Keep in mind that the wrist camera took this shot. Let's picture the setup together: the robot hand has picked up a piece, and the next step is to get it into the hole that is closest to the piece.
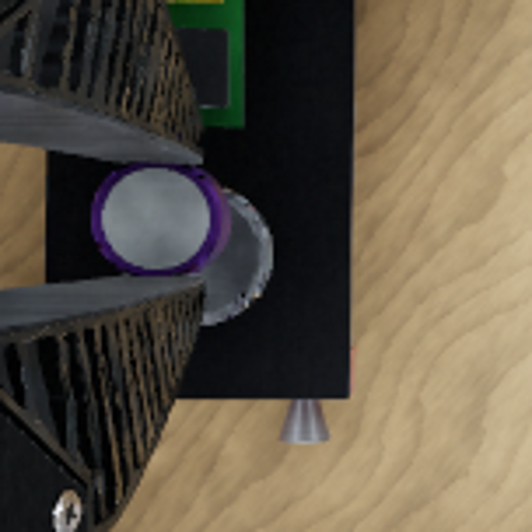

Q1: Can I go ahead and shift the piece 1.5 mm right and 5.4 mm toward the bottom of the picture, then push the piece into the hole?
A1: Yes. It's already straight, so go ahead.
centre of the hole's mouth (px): (194, 254)
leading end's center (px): (169, 219)
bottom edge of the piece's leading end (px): (170, 279)
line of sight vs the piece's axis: 11°
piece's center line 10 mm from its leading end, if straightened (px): (155, 218)
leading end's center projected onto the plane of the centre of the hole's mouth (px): (184, 220)
